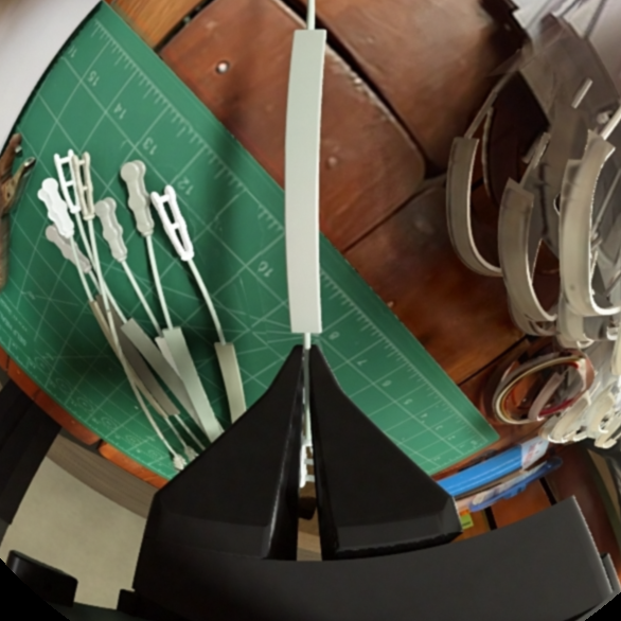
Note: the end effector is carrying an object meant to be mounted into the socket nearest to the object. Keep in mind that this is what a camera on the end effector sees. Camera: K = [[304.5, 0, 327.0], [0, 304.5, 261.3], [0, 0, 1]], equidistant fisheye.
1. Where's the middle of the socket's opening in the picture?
(303, 506)
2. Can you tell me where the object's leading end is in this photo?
(311, 483)
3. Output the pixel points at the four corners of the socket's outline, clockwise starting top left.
(295, 492), (319, 498), (311, 521), (286, 514)
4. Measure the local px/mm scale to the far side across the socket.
1.7
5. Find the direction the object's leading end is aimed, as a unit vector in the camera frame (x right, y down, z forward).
[0.03, 0.98, 0.22]
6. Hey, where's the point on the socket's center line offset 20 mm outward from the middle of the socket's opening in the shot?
(300, 492)
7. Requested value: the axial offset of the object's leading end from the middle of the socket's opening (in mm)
16.9
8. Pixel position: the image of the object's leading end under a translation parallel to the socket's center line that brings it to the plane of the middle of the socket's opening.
(313, 495)
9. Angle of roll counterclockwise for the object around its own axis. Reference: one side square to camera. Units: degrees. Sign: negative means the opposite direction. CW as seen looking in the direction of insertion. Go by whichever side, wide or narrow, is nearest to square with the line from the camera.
-15.7
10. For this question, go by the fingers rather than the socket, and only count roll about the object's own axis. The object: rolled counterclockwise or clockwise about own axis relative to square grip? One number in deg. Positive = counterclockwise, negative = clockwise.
-11.7
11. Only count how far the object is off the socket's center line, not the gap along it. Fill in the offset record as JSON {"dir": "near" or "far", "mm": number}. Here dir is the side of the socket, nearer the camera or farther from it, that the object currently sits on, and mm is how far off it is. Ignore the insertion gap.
{"dir": "far", "mm": 5.4}
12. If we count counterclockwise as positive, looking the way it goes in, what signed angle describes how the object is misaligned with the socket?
6.7°
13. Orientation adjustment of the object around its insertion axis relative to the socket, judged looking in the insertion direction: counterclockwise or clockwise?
clockwise
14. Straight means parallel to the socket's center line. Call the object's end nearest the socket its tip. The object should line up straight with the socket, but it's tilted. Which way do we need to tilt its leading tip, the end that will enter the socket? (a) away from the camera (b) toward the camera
a
